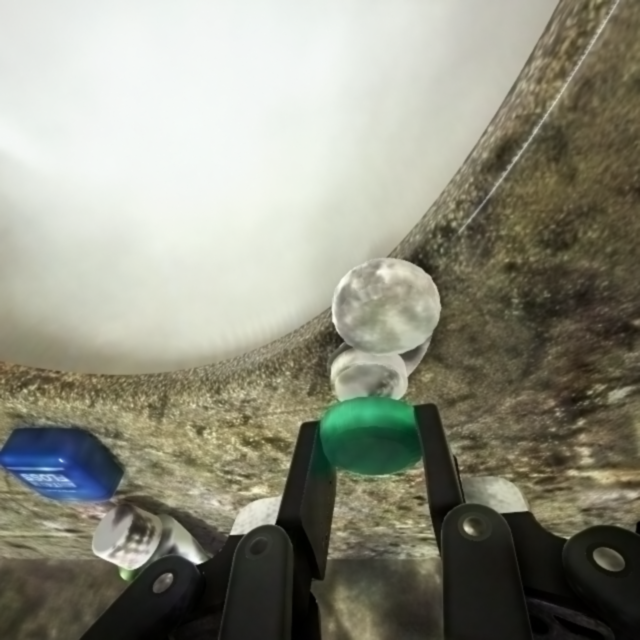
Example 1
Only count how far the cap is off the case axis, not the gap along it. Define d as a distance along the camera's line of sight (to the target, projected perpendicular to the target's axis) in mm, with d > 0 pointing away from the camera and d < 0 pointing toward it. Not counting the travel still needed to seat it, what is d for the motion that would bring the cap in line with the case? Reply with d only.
3.7
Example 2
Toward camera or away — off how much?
3.7 mm toward the camera.
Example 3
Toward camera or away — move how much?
3.7 mm away from the camera.
